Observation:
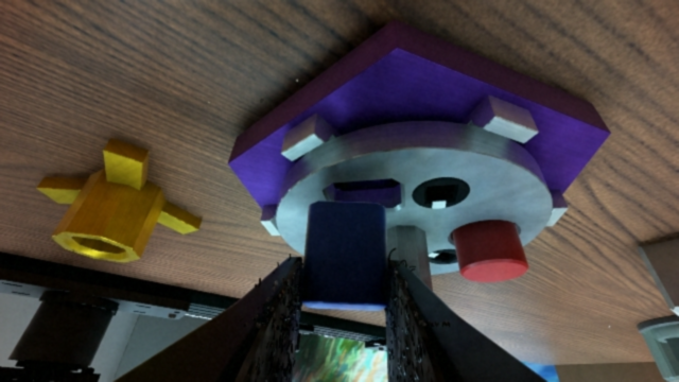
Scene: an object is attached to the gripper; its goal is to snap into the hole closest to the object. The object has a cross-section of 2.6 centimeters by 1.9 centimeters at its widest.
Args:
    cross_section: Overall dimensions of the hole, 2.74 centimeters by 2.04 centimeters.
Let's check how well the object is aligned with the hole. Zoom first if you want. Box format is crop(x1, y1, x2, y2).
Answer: crop(230, 140, 440, 350)
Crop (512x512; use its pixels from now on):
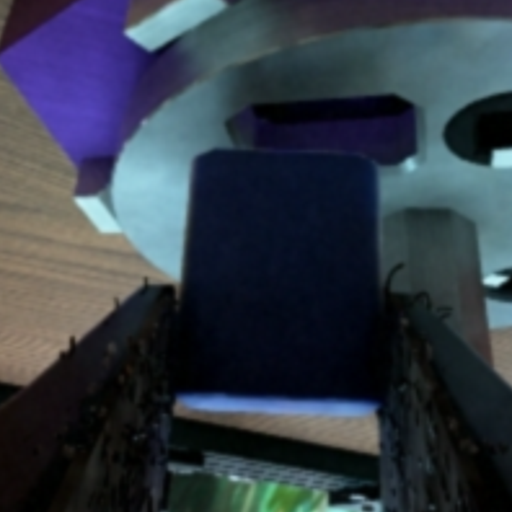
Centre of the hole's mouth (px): (327, 142)
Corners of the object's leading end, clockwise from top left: (189, 143), (383, 150), (366, 198), (201, 192)
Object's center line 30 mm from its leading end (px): (278, 391)
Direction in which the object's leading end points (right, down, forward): [0.04, -0.90, 0.43]
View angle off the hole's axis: 57.1 degrees
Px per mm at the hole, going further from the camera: 3.5
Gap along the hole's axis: 7.5 mm
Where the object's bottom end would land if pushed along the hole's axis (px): (286, 131)
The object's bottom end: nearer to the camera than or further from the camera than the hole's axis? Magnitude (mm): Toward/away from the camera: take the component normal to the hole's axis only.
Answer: Nearer, 3.0 mm
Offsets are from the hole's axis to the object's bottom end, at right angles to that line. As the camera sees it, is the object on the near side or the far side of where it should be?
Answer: the near side
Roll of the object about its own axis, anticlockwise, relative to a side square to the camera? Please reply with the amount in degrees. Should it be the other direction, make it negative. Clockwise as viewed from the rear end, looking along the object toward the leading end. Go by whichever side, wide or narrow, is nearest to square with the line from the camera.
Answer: -0.3
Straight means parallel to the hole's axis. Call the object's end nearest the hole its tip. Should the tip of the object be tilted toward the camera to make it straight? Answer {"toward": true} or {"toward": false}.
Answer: {"toward": false}
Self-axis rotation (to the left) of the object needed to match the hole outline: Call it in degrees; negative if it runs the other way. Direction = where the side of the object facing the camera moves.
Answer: 11.3
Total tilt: 8.6 degrees
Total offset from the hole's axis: 7.1 mm
